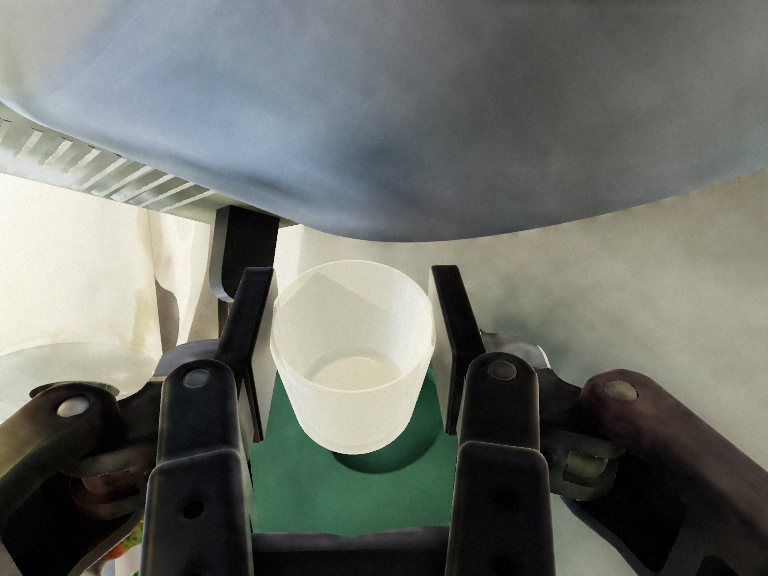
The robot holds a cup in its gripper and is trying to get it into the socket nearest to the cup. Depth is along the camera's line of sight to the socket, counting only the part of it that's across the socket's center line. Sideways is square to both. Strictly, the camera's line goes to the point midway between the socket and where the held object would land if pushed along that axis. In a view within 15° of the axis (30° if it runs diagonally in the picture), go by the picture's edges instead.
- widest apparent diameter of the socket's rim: 132 px
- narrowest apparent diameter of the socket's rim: 117 px
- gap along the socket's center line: 7.2 mm
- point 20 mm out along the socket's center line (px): (363, 376)
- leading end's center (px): (354, 400)
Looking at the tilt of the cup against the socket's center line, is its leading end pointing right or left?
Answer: left
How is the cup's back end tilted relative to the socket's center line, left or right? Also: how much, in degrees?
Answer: right, 13.9 degrees
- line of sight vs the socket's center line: 28.4 degrees
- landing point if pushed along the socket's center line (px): (360, 411)
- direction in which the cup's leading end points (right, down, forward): [-0.03, 0.64, 0.77]
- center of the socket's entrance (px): (380, 408)
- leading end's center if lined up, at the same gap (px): (374, 397)
